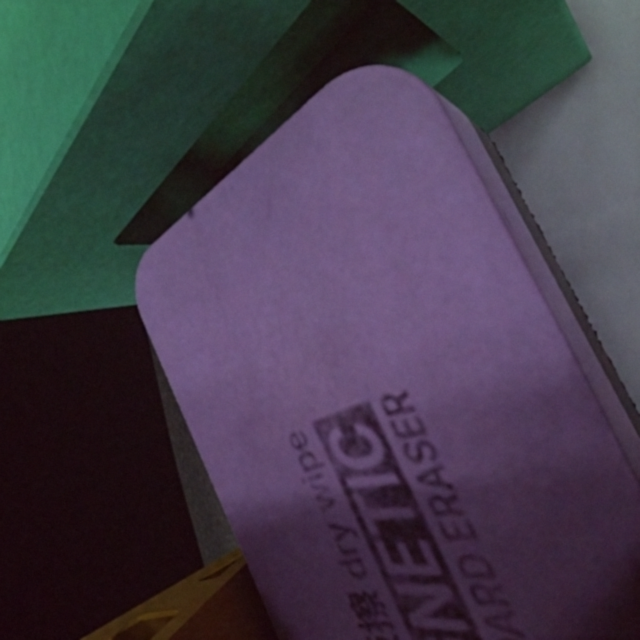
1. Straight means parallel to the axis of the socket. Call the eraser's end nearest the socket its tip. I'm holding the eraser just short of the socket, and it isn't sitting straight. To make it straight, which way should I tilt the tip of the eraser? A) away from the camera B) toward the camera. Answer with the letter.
A
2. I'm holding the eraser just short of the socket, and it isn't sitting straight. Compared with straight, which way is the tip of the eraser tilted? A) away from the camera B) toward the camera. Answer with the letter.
B
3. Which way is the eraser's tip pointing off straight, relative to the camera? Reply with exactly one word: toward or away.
toward
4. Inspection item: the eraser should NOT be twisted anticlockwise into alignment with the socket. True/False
False
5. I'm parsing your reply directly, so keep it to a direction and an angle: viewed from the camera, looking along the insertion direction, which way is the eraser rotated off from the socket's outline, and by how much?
clockwise 6°
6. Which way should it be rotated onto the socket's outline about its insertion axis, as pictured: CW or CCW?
CCW
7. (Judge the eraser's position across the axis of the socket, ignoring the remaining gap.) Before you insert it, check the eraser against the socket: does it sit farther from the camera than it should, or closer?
Closer
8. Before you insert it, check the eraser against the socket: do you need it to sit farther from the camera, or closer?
Farther
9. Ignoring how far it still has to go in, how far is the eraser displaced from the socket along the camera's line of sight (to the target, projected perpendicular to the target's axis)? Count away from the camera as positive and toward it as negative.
-4 mm
